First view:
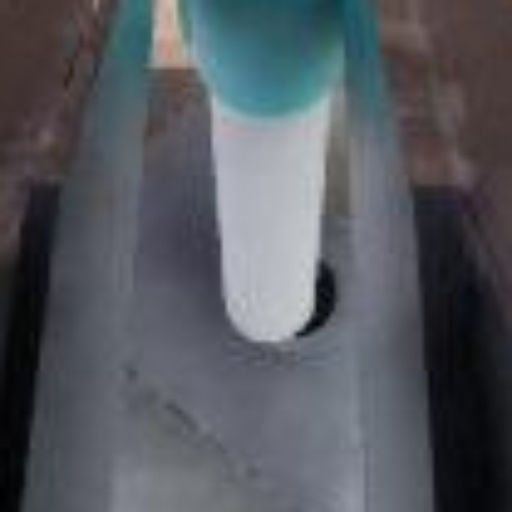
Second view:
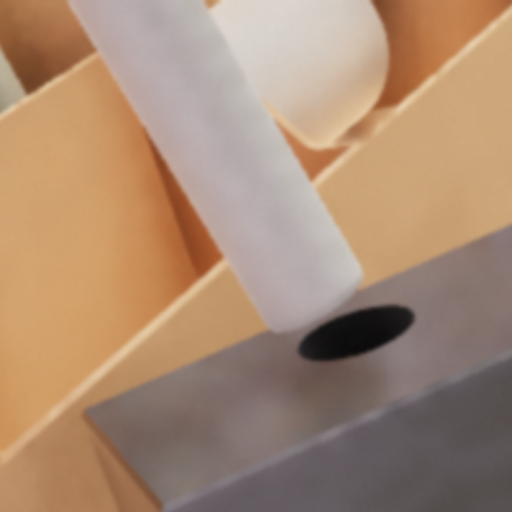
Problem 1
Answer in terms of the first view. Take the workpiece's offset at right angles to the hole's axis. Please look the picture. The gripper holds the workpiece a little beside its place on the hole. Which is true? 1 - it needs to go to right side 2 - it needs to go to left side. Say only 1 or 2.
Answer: 1
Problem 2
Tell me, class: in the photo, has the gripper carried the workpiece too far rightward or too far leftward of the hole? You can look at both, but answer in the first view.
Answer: It has carried it too far leftward.
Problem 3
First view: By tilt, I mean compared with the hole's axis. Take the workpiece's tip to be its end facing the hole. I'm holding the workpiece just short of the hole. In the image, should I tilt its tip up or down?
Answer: Up
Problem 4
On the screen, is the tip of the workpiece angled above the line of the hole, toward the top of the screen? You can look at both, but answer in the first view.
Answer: No
